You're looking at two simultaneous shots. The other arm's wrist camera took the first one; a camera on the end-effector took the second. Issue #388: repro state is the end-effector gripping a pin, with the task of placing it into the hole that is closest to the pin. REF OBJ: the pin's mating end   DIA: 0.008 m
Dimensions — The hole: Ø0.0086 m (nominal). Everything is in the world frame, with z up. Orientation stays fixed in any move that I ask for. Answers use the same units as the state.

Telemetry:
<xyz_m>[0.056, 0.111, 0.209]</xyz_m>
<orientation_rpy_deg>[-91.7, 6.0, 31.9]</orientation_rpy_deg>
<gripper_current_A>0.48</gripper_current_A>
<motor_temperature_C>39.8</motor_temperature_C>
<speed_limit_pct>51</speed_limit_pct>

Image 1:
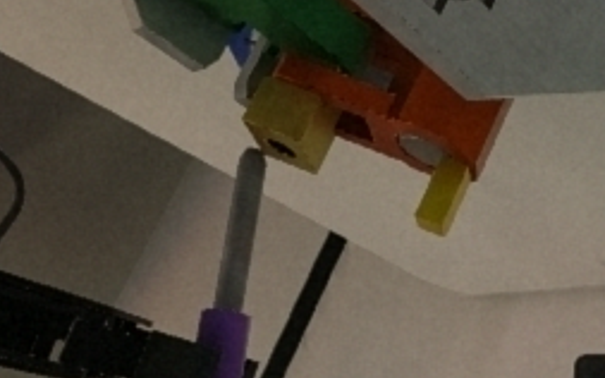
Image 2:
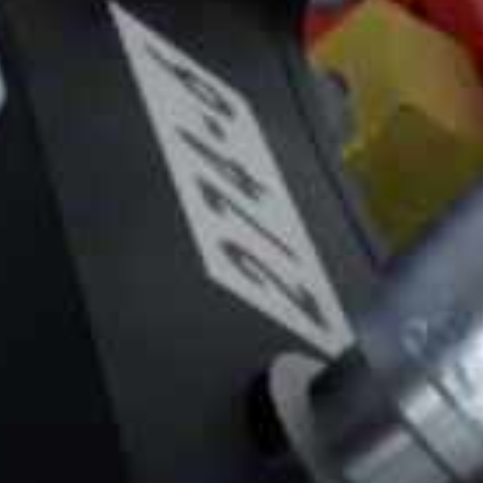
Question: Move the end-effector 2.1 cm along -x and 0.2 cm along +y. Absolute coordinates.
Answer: [0.035, 0.113, 0.209]

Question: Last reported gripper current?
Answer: 0.48 A

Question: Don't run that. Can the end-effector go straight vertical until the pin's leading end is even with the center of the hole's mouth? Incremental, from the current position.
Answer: [0.000, 0.000, -0.002]
